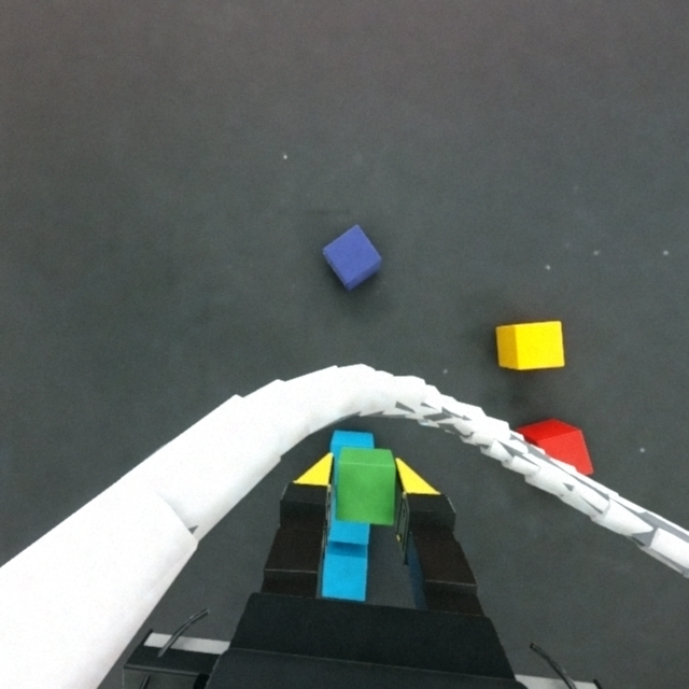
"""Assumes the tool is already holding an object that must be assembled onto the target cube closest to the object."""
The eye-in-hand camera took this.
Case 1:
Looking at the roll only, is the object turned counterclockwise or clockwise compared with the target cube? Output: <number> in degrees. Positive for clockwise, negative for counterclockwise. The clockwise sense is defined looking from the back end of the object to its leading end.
-1

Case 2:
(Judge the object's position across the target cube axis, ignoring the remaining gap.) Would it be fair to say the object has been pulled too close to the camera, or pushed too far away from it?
pulled

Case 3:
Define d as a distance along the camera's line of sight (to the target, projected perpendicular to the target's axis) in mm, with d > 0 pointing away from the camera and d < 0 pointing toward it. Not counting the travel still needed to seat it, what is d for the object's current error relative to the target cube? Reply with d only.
-7

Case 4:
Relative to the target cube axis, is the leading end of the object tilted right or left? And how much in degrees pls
0°

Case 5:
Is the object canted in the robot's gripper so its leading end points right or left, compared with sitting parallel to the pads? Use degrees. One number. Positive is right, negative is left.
0

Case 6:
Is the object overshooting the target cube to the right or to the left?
right

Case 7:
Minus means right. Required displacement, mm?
9 mm
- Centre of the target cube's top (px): (351, 465)
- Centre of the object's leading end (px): (364, 472)
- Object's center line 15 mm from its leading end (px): (365, 482)
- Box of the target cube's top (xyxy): [328, 442, 374, 489]
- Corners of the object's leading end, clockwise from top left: (341, 446), (390, 449), (388, 500), (339, 496)
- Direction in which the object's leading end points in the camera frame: [0.06, 0.06, 1.00]
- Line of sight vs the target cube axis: 22°
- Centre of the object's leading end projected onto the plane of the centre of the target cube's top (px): (364, 456)
